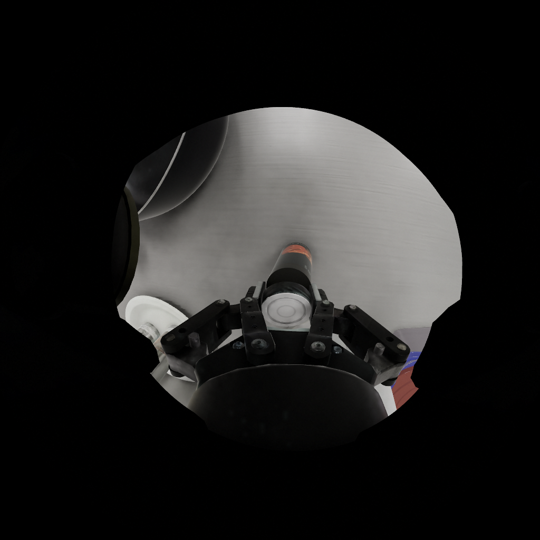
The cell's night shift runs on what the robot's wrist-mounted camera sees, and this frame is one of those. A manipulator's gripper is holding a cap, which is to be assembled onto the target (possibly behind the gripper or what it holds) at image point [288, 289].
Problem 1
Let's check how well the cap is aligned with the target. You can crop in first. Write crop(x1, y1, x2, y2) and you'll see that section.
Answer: crop(240, 220, 340, 320)
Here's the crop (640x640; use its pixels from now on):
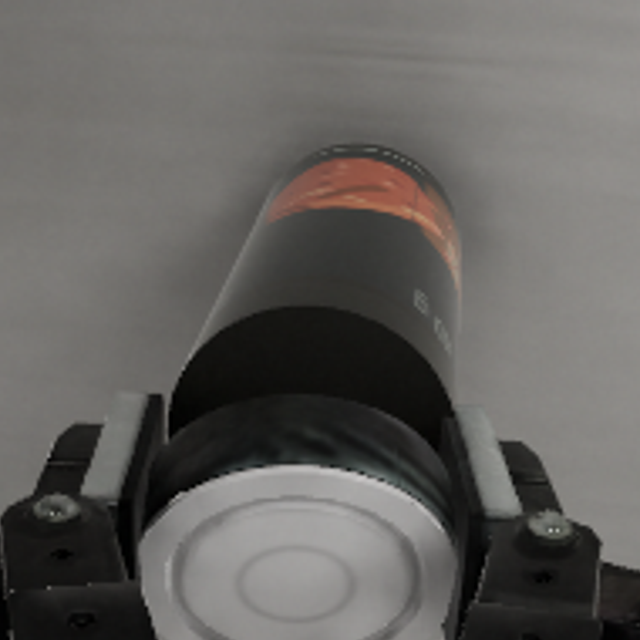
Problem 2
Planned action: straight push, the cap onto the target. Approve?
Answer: Not yet. Swing the cap's tail end 9 degrees left and 15 degrees closer to the camera, pivoting on its leading end. Shift the cap 3.6 mm closer to the camera. Then guide it straight on.
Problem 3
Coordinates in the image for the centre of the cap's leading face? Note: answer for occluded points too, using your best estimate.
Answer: [297, 510]
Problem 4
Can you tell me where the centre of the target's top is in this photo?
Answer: [311, 442]
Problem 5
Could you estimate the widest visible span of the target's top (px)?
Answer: 295
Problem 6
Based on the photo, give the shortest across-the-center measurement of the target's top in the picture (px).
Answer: 260
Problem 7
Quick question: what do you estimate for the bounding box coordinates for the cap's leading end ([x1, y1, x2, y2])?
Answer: [142, 394, 452, 607]
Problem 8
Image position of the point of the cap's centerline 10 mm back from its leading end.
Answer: [296, 568]
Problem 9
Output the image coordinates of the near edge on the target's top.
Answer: [342, 308]
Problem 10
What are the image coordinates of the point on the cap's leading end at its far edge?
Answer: [267, 606]
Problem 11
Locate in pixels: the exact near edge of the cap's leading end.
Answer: [332, 396]
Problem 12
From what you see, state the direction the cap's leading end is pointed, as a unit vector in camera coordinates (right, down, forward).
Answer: [0.07, -0.62, 0.78]
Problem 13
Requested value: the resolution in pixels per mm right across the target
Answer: 7.3
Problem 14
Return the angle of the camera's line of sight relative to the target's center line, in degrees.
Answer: 28
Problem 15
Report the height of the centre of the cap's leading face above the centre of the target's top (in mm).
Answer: 12.2
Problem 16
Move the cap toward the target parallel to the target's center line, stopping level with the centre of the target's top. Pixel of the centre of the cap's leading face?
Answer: [308, 465]
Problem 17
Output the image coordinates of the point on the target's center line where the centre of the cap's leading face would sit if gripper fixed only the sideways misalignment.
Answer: [300, 486]
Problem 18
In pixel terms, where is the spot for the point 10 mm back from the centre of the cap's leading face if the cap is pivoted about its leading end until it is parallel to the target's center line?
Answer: [287, 551]
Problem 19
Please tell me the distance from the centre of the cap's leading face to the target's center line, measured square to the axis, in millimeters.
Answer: 3.6
